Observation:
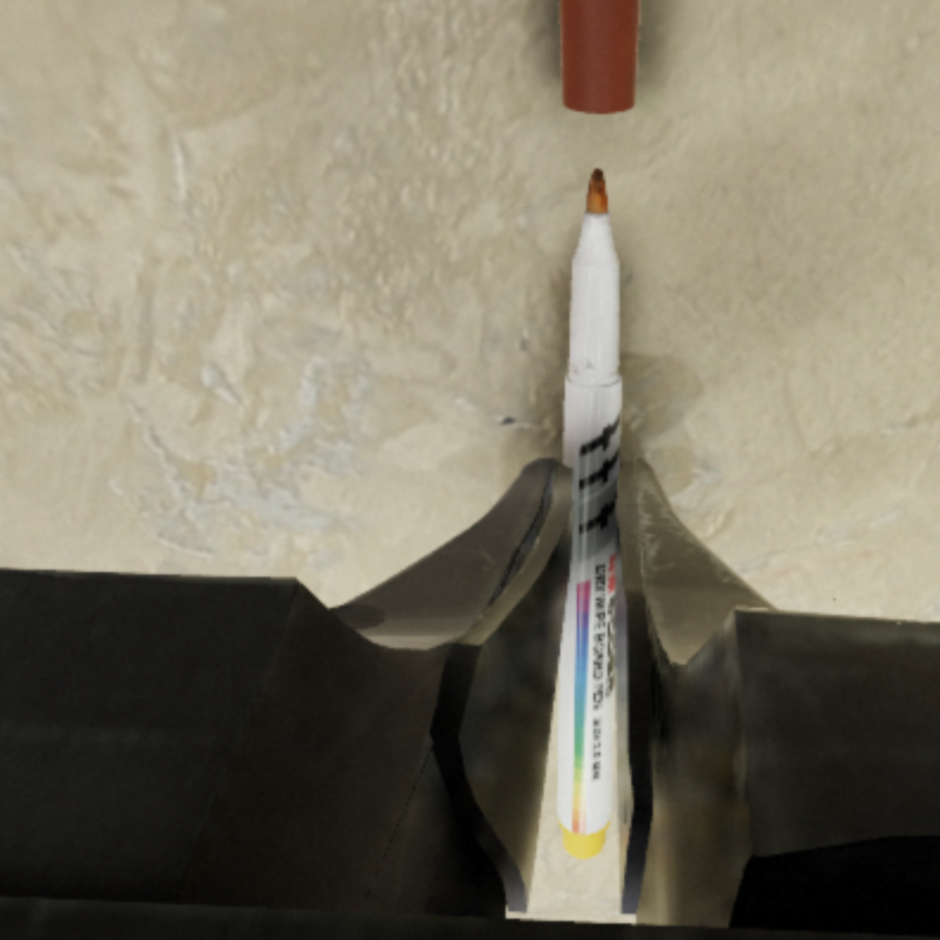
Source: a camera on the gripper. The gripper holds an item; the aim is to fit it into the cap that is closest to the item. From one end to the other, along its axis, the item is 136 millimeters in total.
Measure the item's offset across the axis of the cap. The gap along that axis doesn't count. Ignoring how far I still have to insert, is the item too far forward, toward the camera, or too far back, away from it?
It's too far back.

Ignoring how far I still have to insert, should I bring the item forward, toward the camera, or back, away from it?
I should bring it forward.

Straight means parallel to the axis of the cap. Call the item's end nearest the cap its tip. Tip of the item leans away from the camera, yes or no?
Yes

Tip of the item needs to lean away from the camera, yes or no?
No

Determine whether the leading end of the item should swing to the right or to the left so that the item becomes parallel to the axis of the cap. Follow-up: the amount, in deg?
1 deg left

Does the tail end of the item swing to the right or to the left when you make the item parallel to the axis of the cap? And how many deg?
1 deg right

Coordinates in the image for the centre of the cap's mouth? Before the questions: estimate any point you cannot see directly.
(598, 103)

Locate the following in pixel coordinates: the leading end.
(597, 167)

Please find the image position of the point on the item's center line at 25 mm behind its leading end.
(594, 314)

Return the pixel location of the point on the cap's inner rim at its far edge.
(599, 95)

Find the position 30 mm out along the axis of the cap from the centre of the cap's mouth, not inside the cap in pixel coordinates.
(596, 283)

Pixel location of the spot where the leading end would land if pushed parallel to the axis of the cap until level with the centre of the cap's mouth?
(598, 89)

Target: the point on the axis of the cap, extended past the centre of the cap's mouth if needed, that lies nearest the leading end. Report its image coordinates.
(598, 186)
